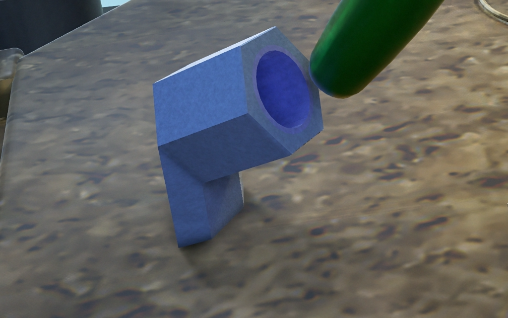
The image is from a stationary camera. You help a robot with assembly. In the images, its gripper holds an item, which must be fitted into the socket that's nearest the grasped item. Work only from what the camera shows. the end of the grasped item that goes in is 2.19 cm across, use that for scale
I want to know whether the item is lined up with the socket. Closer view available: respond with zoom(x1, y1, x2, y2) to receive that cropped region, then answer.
zoom(190, 0, 420, 230)
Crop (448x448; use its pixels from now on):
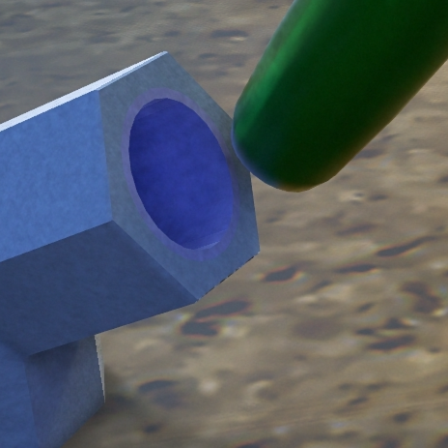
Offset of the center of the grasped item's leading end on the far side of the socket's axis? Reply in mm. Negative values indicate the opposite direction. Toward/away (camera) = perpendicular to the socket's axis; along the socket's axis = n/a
13.3
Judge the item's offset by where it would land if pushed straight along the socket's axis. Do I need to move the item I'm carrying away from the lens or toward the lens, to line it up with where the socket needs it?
I need to move it toward the lens.
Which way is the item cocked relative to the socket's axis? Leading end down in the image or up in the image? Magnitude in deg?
down, 26.0 degrees
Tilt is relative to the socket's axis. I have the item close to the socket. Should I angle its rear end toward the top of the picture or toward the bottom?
Bottom
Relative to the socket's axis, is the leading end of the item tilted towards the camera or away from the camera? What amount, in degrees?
away, 7.7 degrees
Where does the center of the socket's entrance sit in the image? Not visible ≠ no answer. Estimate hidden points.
[182, 173]
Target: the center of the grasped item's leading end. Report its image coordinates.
[270, 159]
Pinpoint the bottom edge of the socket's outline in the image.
[210, 248]
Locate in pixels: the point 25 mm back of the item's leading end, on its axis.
[353, 48]
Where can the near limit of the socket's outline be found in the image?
[136, 190]
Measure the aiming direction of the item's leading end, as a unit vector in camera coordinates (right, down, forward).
[-0.43, 0.59, 0.69]
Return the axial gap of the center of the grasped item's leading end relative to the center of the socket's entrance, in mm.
7.1 mm
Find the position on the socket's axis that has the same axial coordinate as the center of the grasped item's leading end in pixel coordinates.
[218, 160]
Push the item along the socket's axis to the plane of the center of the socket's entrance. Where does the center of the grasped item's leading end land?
[235, 172]
